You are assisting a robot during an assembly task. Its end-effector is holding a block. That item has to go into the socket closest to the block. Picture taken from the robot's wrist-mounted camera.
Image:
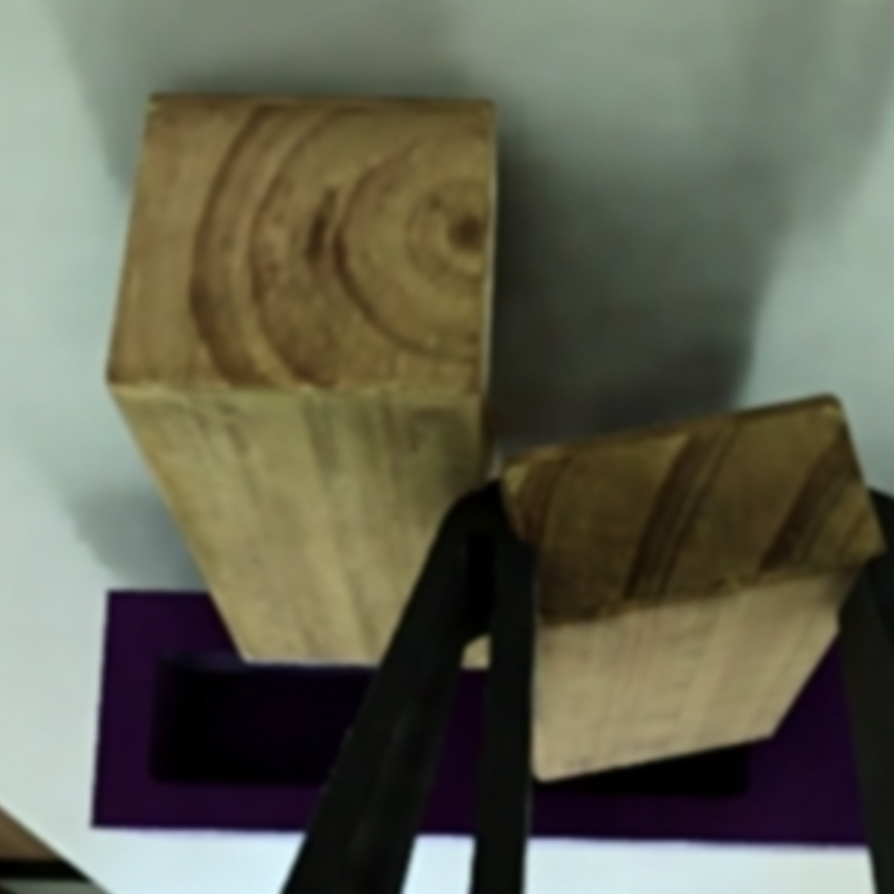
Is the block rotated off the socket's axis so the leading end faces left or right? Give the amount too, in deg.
Right, 1°

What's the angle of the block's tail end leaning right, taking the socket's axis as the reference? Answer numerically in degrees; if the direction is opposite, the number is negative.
-1

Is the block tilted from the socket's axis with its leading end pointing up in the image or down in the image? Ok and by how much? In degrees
Down, 8°

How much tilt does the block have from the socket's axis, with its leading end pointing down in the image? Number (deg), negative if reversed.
+8

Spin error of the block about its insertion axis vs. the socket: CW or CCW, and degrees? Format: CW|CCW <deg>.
CCW 12

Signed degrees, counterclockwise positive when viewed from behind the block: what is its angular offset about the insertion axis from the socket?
+12

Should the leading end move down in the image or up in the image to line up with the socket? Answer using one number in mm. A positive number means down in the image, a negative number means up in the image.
+3

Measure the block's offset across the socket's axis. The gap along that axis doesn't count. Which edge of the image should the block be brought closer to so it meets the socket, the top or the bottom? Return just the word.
bottom

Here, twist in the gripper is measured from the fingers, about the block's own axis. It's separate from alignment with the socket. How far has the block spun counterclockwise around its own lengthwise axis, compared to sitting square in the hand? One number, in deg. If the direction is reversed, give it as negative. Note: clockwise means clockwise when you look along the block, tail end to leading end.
+13

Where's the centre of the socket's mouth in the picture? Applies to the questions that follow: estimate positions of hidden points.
[627, 727]

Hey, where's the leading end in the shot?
[640, 699]

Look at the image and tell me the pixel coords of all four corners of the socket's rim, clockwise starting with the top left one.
[508, 659], [748, 665], [749, 797], [505, 791]

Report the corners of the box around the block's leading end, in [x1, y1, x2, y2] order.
[509, 616, 774, 784]

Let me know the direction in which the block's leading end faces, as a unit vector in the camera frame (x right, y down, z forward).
[0.02, 0.31, 0.95]

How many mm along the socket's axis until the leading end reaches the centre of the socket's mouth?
Hard to tell when looking along the axis: roughly 0 to 17 mm. A look from the side would settle it.

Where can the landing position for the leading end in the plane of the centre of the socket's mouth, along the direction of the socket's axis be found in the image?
[636, 704]

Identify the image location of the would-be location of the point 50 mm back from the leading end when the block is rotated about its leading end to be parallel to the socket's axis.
[697, 626]
